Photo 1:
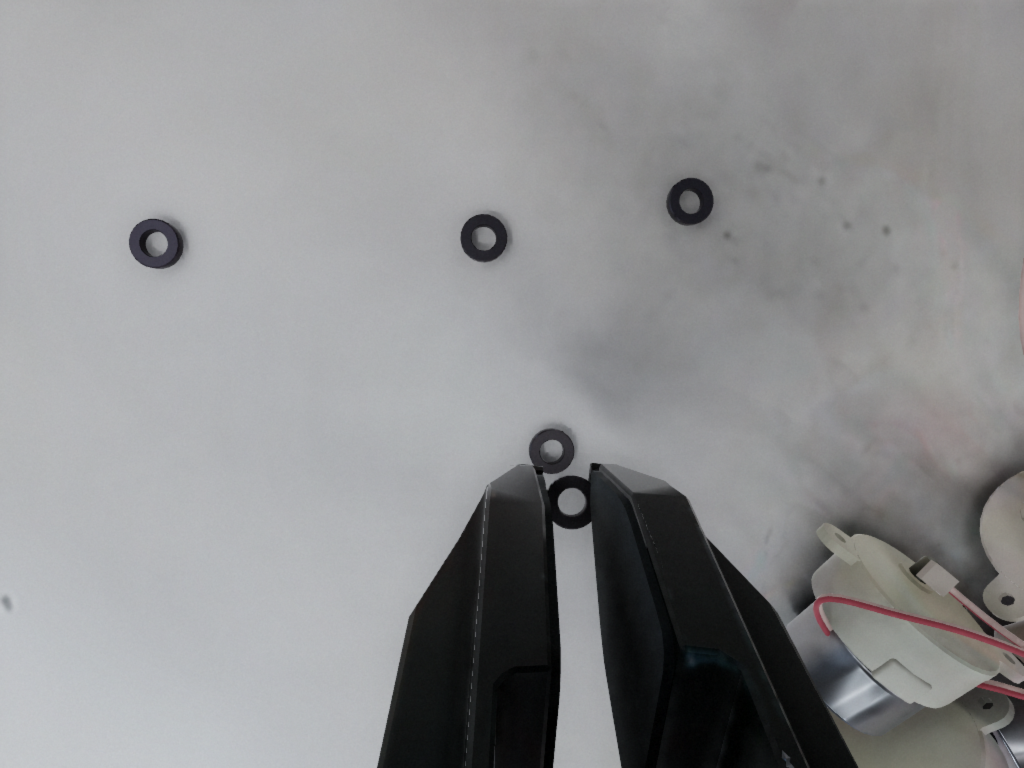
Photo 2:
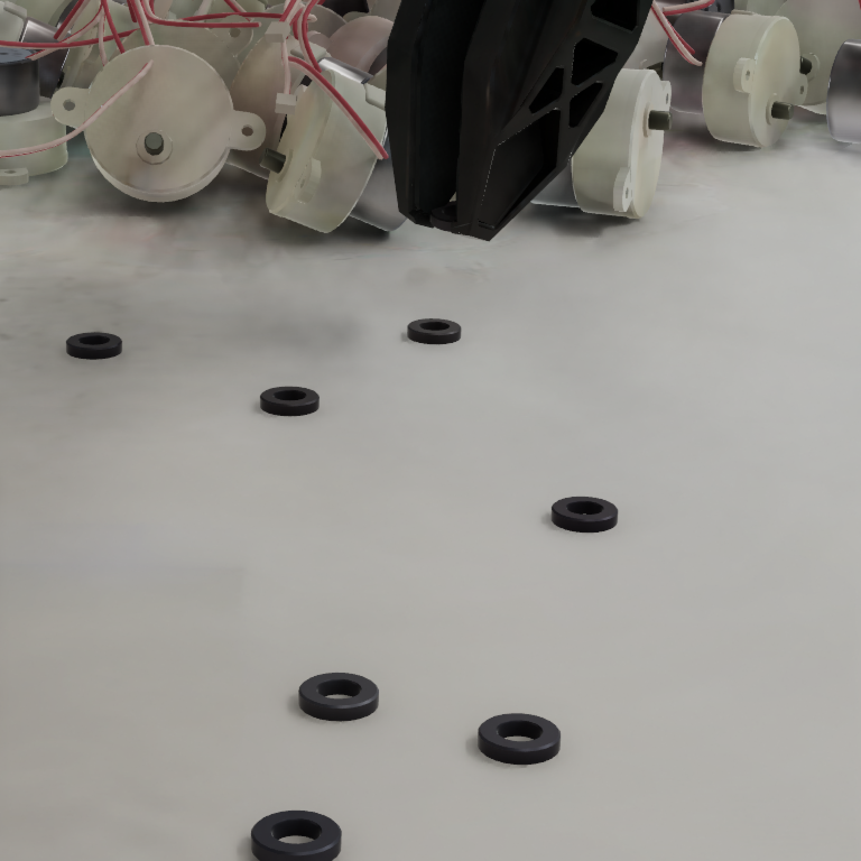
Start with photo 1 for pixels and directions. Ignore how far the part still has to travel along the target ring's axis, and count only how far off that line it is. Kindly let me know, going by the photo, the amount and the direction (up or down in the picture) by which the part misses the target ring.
Down, 6 mm
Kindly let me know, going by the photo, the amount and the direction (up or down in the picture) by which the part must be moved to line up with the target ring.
Up, 6 mm
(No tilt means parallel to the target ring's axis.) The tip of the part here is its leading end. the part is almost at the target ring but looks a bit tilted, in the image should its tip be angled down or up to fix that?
its tip should be angled up.
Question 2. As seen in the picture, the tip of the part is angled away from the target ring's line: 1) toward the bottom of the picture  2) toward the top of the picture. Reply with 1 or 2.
1
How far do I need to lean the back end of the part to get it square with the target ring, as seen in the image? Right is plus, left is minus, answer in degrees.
5°
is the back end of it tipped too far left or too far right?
left
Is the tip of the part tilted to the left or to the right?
The tip is tilted to the right.
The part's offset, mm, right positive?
1 mm
